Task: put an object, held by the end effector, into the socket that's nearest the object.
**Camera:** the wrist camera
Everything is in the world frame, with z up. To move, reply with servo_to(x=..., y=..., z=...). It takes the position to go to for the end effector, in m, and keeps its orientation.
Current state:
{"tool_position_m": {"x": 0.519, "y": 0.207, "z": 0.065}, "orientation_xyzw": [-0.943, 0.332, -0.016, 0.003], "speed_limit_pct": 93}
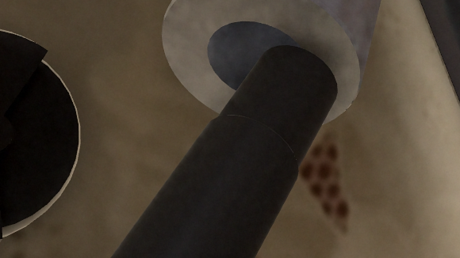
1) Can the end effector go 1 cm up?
servo_to(x=0.519, y=0.207, z=0.075)
